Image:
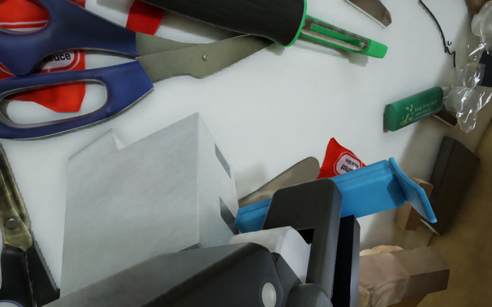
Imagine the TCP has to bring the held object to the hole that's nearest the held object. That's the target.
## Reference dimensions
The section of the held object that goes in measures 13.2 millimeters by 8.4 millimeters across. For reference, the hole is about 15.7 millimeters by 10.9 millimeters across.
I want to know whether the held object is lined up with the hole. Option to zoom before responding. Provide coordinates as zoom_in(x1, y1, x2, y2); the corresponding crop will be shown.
zoom_in(160, 127, 340, 307)
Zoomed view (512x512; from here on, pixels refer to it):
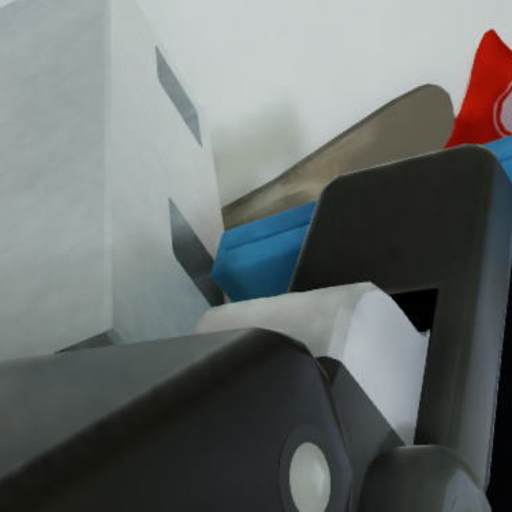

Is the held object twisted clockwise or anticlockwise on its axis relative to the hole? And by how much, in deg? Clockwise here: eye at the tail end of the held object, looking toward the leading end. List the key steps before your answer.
Across its leading end, its midline runs from (214, 252) to (267, 316)
Matched to the hole, that would run from (213, 256) to (267, 312)
So it's rolled about 6° clockwise
So: 6 degrees clockwise

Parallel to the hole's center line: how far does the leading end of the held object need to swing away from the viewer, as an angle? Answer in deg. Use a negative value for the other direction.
-18

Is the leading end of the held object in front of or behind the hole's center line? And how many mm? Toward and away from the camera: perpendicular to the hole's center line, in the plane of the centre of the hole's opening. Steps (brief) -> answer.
Leading end at (241, 285), hole at (198, 262)
Gap along the axis ≈ 2.9 mm
Pushed straight in, it lands at (221, 293)
Its miss has a component of 10.1 px away from the viewer
Scale that way ≈ 1.96 px/mm
Offset = 10.1 / 1.96 = 5.2 mm
So: 5.2 mm behind

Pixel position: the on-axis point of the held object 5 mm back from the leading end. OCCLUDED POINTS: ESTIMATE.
(273, 276)

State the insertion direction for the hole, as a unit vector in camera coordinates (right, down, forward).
[-0.90, 0.41, 0.13]

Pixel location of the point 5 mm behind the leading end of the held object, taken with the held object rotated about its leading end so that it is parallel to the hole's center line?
(275, 270)

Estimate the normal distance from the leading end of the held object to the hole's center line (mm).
7.1
